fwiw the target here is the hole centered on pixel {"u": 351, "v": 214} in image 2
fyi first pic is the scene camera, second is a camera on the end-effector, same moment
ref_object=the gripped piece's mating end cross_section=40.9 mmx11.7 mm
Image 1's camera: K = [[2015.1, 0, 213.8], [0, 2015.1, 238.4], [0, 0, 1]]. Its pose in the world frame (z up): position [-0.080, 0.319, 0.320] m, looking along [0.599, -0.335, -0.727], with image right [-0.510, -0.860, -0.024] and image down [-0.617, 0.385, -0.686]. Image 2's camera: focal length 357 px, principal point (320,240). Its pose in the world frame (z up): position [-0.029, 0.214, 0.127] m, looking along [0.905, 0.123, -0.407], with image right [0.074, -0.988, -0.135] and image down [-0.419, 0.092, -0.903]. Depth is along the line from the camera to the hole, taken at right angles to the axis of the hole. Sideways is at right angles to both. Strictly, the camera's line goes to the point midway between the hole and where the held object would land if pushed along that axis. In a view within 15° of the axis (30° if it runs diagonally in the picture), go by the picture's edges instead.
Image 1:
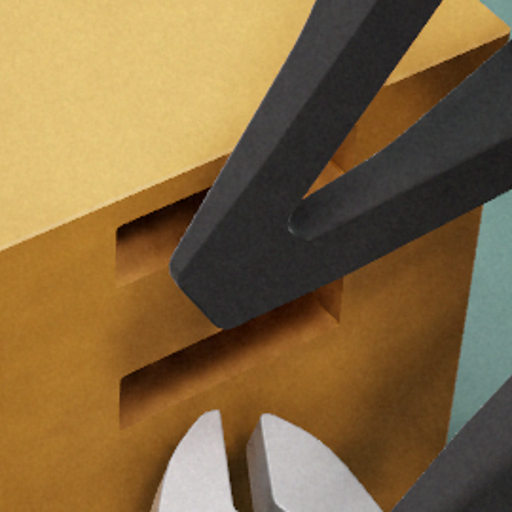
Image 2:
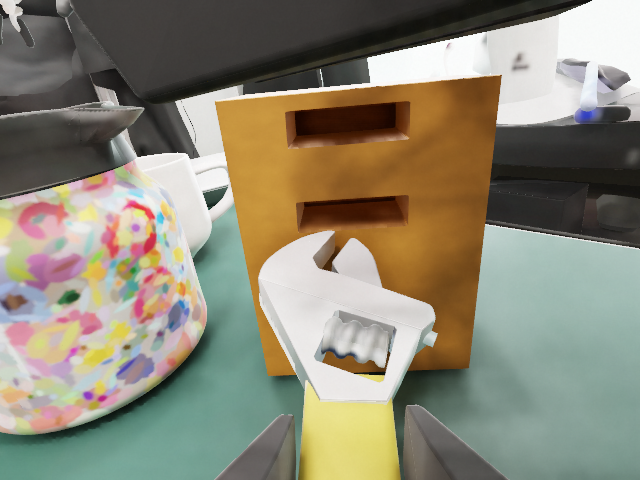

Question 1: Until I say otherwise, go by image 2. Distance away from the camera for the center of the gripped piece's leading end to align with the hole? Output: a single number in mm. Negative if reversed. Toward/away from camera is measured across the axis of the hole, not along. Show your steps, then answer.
Image 2: leading end at (326,240), hole at (351,214)
Image 1: leading end at (195,429), hole at (233,351)
Let g be the gap along the axis, d the offset away from image 2's camera, and s the offset to the right in image 2
s ≈ -9.6 mm
In image 2 it looks 8.3 mm out along the axis: 0.35 g + 0.93 d + 0.1 s = 8.3
In image 1 it looks 5.3 mm out along the axis: 0.84 g + 0.48 d + 0.26 s = 5.3
Solving: g = 4.6 mm, d = 8.2 mm
Answer: -8.2

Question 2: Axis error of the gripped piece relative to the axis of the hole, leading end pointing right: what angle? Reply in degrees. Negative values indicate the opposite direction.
1

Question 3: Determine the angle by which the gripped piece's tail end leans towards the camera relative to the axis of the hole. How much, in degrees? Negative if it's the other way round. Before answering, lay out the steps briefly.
If it were straight, the gripped piece would be seen about 25° from end-on
It's seen about 38° from end-on
Its tail end leans 38 - 25 = 13° away from the camera, so its leading end points towards the camera
Answer: -13

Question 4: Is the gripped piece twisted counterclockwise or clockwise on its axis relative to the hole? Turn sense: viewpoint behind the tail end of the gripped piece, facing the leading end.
clockwise
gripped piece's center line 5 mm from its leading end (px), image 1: (211,455)
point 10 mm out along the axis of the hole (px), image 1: (268,393)
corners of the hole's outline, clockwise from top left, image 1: (117,379), (344,273), (339,325), (119,431)
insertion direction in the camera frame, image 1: [-0.54, -0.60, 0.59]
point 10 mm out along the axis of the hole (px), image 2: (353,224)
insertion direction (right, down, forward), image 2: [0.04, -0.42, 0.91]
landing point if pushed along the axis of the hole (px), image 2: (327,235)
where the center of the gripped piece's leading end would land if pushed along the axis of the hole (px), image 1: (179,409)

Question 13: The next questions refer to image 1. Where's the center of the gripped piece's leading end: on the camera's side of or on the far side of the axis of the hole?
far side

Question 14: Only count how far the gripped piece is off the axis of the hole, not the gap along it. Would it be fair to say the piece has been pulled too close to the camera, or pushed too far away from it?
pushed
